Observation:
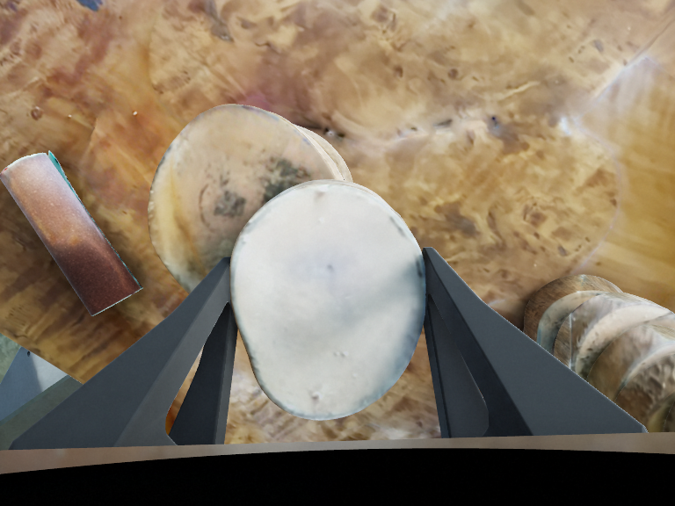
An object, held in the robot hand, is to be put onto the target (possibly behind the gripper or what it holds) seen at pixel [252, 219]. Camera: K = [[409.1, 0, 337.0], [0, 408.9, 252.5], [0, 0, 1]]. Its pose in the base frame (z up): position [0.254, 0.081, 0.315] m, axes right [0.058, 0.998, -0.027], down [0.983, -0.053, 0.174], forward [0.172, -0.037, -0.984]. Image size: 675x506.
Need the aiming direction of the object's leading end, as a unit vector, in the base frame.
[0.05, -0.02, -1.00]
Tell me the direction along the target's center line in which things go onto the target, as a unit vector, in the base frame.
[0.00, 0.00, -1.00]
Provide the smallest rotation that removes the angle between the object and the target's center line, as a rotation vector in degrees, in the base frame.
[1, 3, 0]
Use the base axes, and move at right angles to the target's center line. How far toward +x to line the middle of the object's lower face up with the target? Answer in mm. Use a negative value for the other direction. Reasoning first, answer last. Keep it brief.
Move to the right ≈ -26.1 mm, along [0.06, 1.00, 0.00]
Move toward the bottom of the picture ≈ -23.5 mm, along [1.00, -0.06, 0.00]
x: -26.1 × 0.06 + -23.5 × 1.0 = -25.1 mm
=> -25.1
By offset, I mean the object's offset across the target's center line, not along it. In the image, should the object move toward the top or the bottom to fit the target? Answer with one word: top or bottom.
top
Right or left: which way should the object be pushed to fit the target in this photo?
It should be pushed to the left.
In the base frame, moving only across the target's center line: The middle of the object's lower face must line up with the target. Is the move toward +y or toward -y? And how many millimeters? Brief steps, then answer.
Move to the right ≈ -26.1 mm, along [0.06, 1.00, 0.00]
Move toward the bottom of the picture ≈ -23.5 mm, along [1.00, -0.06, 0.00]
y: -26.1 × 1.0 + -23.5 × -0.06 = -24.7 mm
=> -y, 24.7 mm
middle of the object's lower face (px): x=324, y=286
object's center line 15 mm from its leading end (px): x=321, y=296
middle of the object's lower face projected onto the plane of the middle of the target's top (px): x=324, y=283
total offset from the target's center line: 35.1 mm
